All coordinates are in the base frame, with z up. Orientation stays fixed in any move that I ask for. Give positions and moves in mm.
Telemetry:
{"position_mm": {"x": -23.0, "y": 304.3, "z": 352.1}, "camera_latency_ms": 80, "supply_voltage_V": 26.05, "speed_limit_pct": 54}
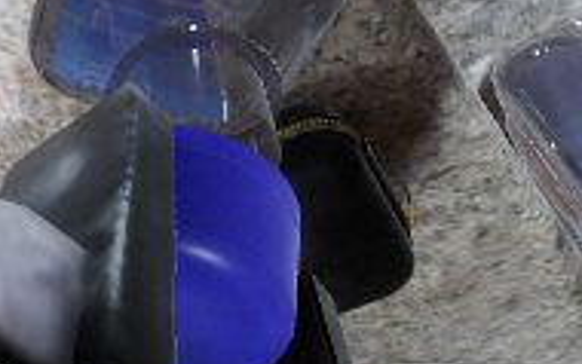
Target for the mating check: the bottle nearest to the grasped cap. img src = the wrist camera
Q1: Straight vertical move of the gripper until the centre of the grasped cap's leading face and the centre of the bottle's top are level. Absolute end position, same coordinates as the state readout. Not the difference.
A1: {"x": -23.0, "y": 304.3, "z": 340.7}
